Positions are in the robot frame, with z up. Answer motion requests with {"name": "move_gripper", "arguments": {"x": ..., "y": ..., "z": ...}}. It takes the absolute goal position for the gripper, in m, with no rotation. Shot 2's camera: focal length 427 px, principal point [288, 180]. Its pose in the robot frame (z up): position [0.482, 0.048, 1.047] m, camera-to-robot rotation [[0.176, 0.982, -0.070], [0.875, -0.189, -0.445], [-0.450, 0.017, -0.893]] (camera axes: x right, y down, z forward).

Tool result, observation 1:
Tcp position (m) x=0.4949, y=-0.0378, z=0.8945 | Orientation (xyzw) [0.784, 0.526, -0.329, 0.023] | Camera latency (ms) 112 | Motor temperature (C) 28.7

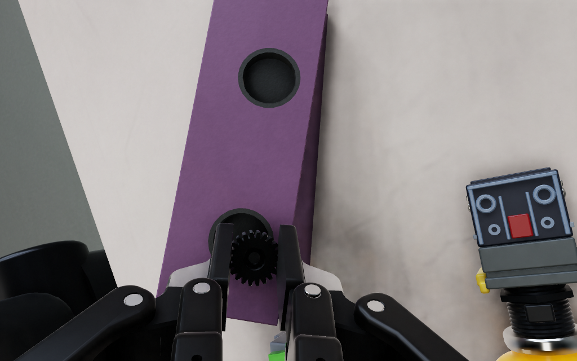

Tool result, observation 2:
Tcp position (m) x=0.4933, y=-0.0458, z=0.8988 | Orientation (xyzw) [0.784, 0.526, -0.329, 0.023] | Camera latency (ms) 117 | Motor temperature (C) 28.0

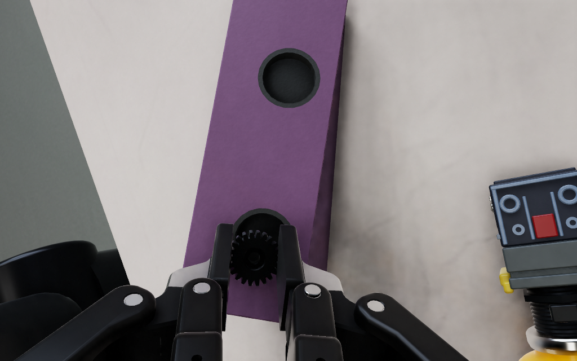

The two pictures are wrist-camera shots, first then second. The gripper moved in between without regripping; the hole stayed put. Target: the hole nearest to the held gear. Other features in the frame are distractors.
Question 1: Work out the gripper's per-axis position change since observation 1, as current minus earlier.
x=-0.0016, y=-0.0080, z=0.0043
